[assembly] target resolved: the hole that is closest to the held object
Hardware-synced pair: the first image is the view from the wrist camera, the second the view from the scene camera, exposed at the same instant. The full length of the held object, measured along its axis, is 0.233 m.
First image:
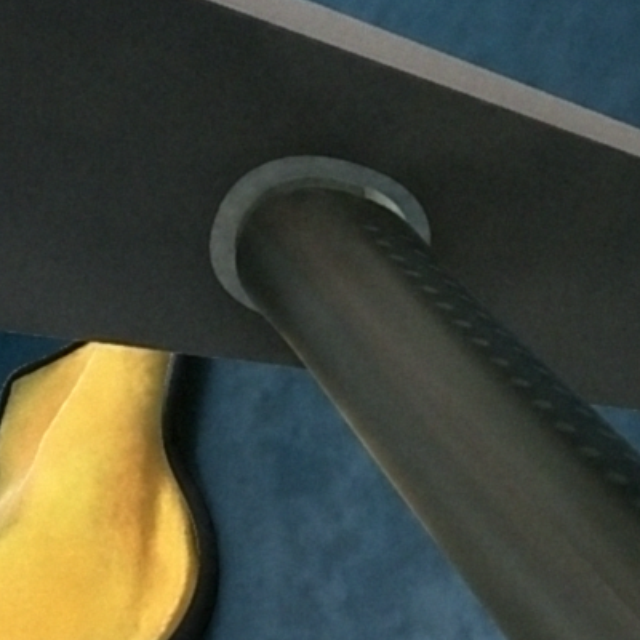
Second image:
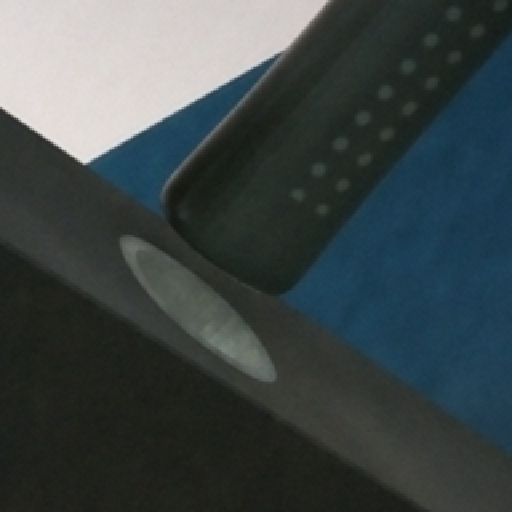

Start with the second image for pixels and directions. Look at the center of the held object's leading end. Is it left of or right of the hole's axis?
Left
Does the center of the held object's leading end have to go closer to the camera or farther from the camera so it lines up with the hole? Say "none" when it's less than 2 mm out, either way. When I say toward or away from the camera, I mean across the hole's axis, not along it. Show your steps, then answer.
The second image: leading end at [216, 250], hole at [198, 308]
The first image: leading end at [325, 253], hole at [327, 245]
Let g be the gap along the axis, d the offset away from the second image's camera, and s the offset to the right in the second image
s ≈ -3.9 mm
In the second image it looks 7.4 mm out along the axis: 0.97 g + 0.25 d = 7.4
In the first image it looks -0.9 mm across the axis (right is positive): 1.0 d - 0.1 s = -0.9
Solving: g = 8.0 mm, d = -1.3 mm
Final answer: none
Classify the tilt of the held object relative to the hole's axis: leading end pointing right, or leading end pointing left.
Right
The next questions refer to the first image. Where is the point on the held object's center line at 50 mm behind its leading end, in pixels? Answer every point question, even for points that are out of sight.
[481, 429]
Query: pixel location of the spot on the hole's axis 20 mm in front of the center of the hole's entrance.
[384, 307]
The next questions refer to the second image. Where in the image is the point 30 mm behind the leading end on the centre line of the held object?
[357, 89]
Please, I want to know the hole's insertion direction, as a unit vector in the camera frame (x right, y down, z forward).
[-0.69, 0.67, 0.26]
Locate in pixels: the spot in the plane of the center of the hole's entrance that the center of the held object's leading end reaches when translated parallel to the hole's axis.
[177, 290]
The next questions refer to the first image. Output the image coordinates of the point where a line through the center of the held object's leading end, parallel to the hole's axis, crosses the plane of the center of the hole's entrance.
[303, 230]
